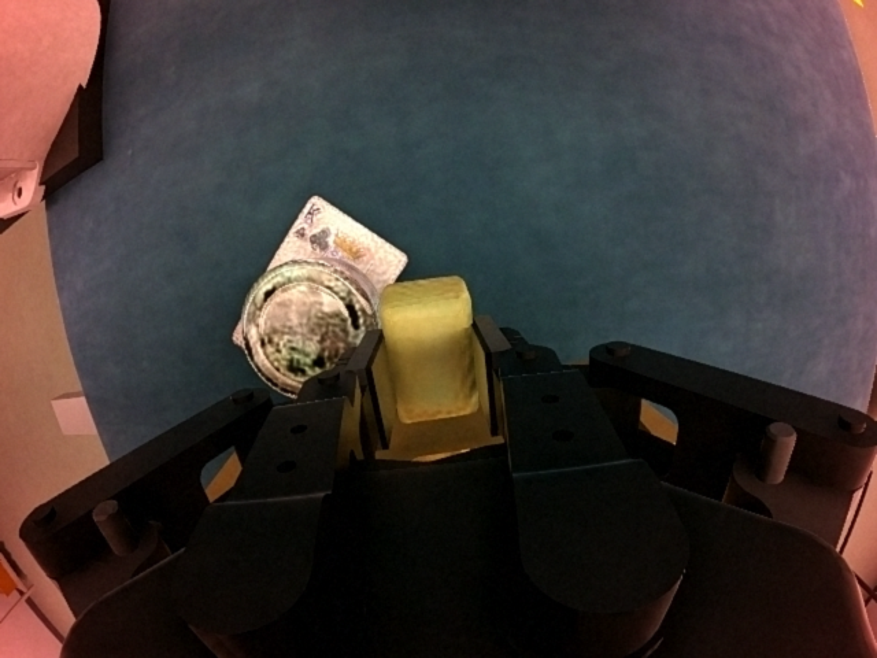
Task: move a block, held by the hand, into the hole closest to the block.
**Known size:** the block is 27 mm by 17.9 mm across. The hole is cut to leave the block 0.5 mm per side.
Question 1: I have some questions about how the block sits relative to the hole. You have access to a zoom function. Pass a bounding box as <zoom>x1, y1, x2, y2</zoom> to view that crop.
<zoom>220, 170, 590, 540</zoom>
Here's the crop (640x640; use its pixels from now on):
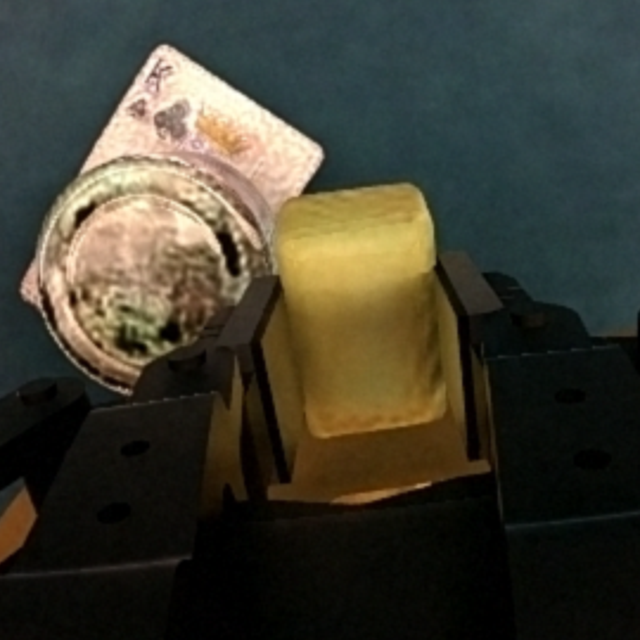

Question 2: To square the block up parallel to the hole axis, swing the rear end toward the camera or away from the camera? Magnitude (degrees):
10° away

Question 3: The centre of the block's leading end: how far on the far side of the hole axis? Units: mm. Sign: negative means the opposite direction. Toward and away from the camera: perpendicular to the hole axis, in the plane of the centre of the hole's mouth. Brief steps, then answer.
Leading end at (379, 413), hole at (396, 514)
Gap along the axis ≈ 16.0 mm
Pushed straight in, it lands at (389, 483)
Its miss has a component of 31.9 px away from the camera
Scale that way ≈ 2.71 px/mm
Offset = 31.9 / 2.71 = 11.8 mm
Final answer: +11.8
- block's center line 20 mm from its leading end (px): (365, 321)
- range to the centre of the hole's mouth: 12.8 cm
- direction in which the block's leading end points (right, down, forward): [0.12, 0.91, 0.39]
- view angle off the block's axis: 55°
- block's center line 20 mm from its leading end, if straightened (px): (364, 315)
